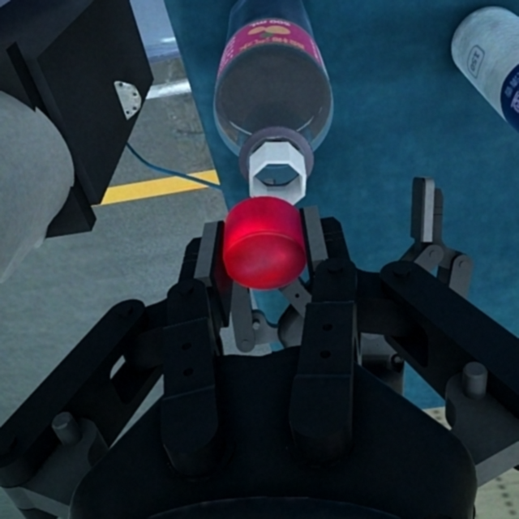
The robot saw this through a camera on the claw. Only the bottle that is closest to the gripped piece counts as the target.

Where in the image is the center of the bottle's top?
(277, 185)
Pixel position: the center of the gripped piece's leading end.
(264, 228)
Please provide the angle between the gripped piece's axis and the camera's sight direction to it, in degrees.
40°
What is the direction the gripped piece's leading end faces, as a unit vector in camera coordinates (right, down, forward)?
[-0.01, -0.68, 0.73]
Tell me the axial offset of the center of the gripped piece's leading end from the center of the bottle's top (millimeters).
23.1 mm
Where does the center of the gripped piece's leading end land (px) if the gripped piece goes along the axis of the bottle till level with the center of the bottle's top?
(263, 195)
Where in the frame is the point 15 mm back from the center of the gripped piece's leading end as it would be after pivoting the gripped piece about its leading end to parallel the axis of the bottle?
(264, 252)
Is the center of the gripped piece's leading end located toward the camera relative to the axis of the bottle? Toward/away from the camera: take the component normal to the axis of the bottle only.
no
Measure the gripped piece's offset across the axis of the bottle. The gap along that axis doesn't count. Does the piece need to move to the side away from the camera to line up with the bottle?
No
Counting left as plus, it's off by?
5.8 mm
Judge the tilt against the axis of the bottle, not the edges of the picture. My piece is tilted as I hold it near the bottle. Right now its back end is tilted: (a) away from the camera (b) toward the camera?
a
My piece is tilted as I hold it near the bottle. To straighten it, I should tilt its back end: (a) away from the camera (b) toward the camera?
b
